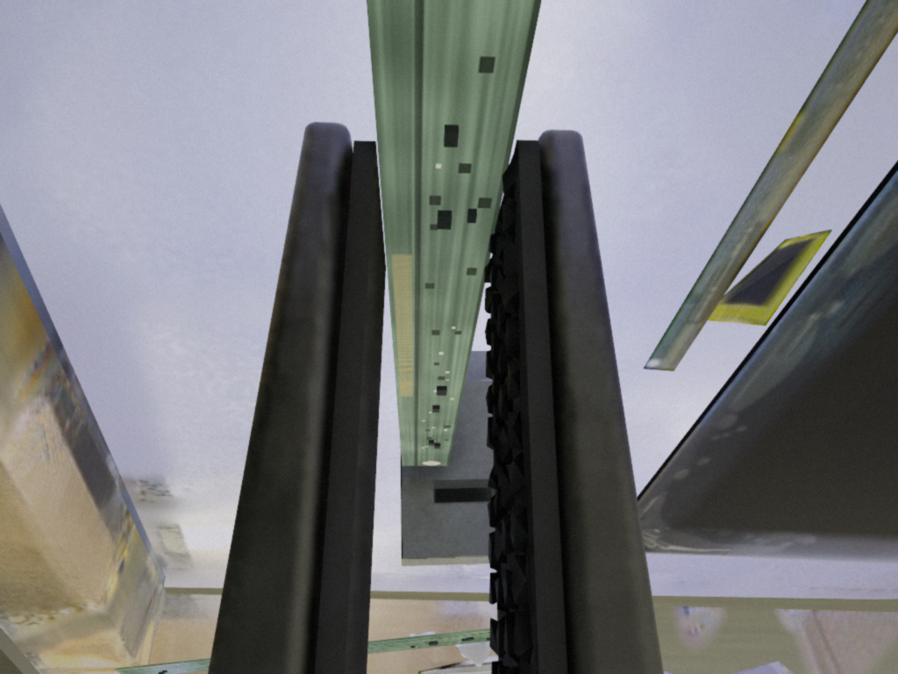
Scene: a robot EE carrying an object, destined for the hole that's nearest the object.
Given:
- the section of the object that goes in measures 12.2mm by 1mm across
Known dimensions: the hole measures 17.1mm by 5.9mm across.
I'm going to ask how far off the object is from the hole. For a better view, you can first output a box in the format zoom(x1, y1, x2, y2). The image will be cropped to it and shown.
zoom(290, 340, 520, 570)
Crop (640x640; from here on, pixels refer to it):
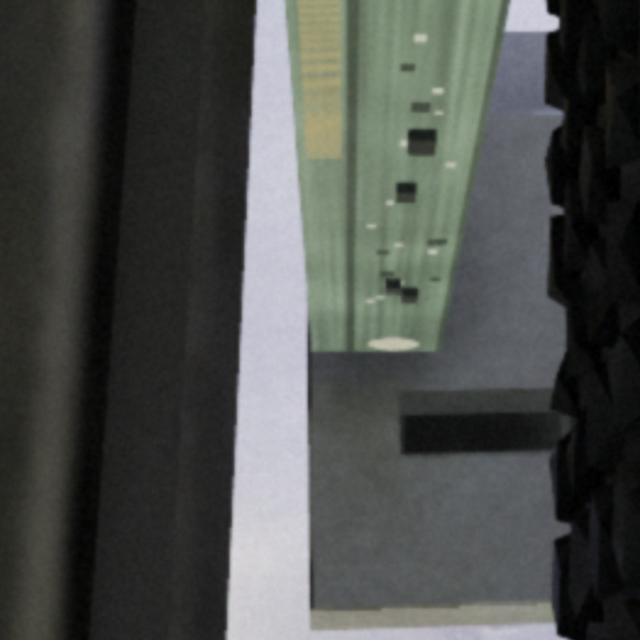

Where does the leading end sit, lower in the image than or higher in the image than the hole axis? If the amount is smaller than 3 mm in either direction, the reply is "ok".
Higher

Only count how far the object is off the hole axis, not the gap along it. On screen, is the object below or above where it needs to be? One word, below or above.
above

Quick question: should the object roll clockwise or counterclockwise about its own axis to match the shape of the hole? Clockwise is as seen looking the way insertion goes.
Counterclockwise

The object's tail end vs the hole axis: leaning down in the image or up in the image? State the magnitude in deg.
Up, 1 degree

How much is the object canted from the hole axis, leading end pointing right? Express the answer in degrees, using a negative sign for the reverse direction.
+1
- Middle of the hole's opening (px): [489, 420]
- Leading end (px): [376, 346]
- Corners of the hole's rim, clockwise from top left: [398, 391], [576, 387], [580, 449], [400, 454]
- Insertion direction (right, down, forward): [-0.06, 0.38, 0.92]
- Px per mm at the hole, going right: 10.5
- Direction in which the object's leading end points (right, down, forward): [-0.05, 0.39, 0.92]
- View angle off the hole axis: 11 degrees
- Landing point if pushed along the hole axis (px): [375, 352]
